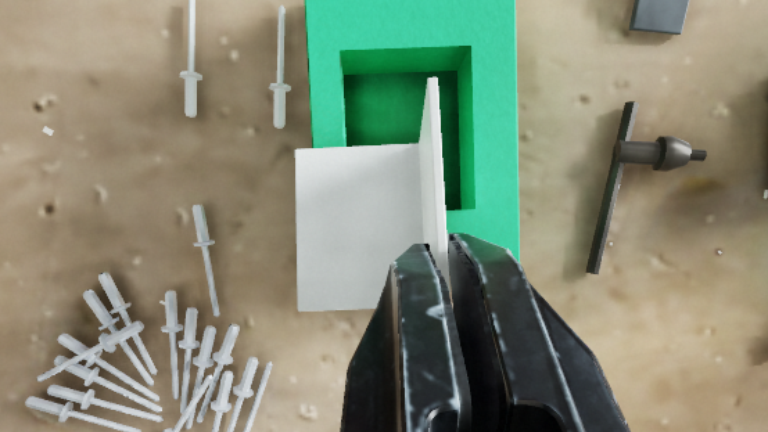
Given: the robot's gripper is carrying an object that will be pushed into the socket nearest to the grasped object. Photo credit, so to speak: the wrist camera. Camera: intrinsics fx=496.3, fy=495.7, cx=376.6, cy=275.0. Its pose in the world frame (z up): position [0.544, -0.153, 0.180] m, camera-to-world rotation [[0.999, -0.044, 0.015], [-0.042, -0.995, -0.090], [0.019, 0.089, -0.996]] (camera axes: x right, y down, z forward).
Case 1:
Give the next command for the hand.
Swing the object's rear end 3° right and 13° down in the image, pivoting on its leading end. Shift the object 1.2 cm right and 2.5 cm up in the image. Then push it straight in.

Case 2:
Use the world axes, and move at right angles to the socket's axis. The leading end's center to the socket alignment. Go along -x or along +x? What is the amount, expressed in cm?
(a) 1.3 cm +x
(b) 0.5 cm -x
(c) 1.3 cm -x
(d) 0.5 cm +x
a

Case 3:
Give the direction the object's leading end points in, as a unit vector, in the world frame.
[0.04, -0.22, -0.97]

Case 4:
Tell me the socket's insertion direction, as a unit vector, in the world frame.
[0.00, 0.00, -1.00]

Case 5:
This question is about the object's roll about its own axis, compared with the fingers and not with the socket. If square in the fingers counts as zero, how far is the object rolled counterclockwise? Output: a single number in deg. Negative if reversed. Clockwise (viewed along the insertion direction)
1

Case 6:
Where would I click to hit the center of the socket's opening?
(408, 131)

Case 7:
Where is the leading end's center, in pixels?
(363, 227)

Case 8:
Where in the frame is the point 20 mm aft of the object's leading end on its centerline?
(358, 205)

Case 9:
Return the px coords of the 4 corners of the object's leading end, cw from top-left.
(296, 151), (426, 145), (434, 306), (298, 311)

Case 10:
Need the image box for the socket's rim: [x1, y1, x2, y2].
[339, 45, 475, 214]

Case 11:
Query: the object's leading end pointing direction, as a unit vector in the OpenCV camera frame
[0.03, 0.13, 0.99]

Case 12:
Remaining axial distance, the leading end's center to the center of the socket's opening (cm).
Unclear from nearly end-on: about 0 to 1.2 cm. A look from the side would help.

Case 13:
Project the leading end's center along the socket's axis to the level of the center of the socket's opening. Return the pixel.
(363, 227)
